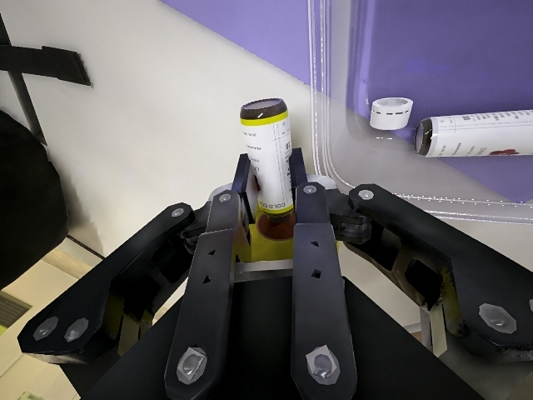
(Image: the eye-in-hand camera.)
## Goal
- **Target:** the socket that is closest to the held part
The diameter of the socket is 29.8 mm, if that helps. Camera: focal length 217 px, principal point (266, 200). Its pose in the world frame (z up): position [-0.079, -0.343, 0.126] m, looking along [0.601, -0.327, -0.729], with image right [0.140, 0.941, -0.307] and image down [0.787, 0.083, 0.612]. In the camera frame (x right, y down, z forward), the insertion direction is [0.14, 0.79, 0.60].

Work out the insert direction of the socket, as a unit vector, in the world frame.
[1.00, 0.00, 0.00]
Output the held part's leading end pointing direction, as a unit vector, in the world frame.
[1.00, 0.03, 0.03]
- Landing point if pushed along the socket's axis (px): (280, 218)
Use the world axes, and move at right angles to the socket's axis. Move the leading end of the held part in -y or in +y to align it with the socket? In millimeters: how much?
1.3 mm +y
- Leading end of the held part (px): (279, 214)
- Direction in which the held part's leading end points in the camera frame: [0.16, 0.81, 0.57]
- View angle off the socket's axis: 47°
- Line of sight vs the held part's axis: 51°
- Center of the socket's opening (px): (280, 222)
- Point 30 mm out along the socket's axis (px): (275, 184)
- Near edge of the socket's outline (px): (282, 239)
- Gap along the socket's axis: 3.2 mm
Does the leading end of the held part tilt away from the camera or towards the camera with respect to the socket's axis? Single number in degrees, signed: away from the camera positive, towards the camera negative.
-2
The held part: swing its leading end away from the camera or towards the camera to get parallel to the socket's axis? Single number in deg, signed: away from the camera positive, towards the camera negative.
2
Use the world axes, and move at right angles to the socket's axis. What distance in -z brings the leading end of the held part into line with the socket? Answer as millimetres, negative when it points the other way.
-3.8
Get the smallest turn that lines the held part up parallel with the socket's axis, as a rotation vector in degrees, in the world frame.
[0, 2, -2]
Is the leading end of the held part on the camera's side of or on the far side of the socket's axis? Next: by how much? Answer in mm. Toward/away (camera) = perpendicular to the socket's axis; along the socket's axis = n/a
4.0 mm to the far side
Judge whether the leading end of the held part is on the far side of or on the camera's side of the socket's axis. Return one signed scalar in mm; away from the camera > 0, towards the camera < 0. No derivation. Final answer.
4.0
